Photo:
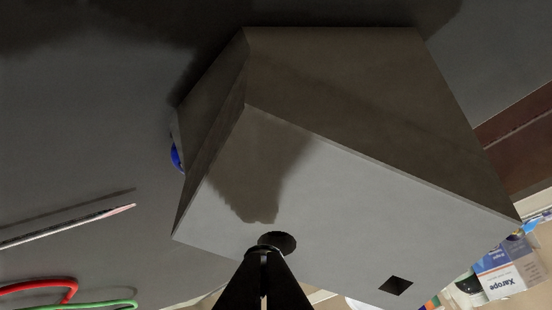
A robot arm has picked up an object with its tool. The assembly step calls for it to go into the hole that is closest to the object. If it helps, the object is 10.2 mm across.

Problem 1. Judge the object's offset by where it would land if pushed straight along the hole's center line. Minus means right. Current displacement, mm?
3.3 mm

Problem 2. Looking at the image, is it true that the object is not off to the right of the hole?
Yes

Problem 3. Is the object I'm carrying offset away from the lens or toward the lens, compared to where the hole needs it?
It's offset toward the lens.
